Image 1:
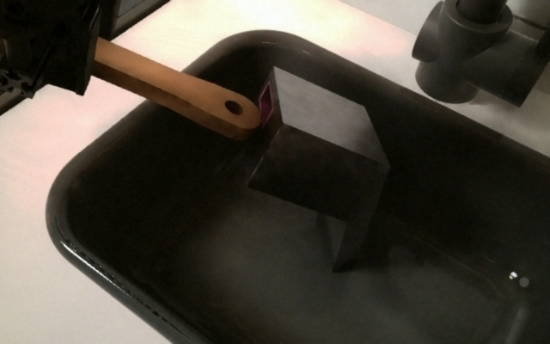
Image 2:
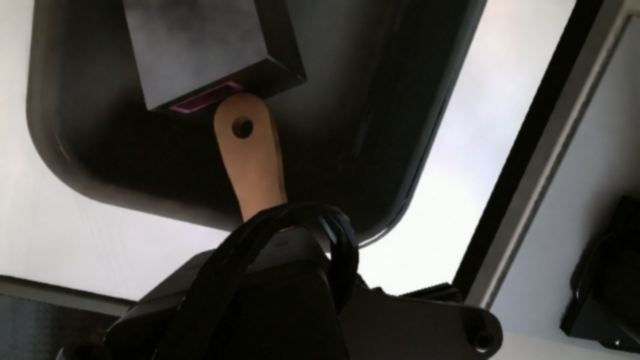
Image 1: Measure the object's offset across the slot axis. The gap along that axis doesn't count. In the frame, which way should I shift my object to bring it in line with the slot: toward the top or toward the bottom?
top
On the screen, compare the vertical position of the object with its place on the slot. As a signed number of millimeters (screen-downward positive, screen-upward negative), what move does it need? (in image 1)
-10.3 mm
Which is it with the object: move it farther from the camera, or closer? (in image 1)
Move it farther from the camera, 5.1 mm.
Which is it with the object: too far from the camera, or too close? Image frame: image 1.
Too close to the camera, 5.1 mm.
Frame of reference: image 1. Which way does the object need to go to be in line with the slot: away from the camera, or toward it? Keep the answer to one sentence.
It needs to go away from the camera.
